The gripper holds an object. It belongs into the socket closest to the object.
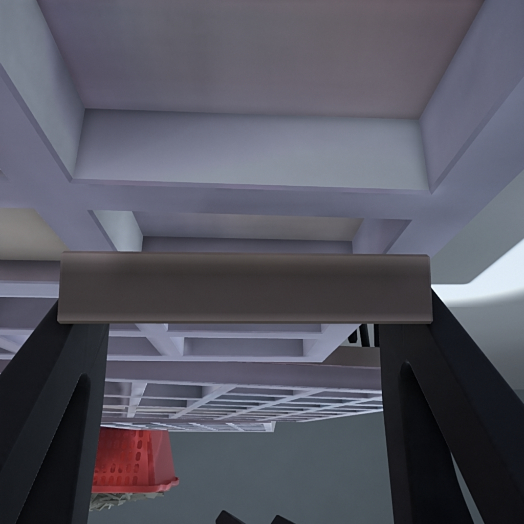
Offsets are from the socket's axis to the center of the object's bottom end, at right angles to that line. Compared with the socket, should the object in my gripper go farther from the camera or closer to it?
It should go farther from the camera.
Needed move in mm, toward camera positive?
-15.1 mm
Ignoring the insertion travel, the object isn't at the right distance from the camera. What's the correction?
Move it farther from the camera.
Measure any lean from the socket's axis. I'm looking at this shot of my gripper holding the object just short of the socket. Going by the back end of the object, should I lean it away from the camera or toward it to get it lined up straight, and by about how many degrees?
Toward the camera, 14°
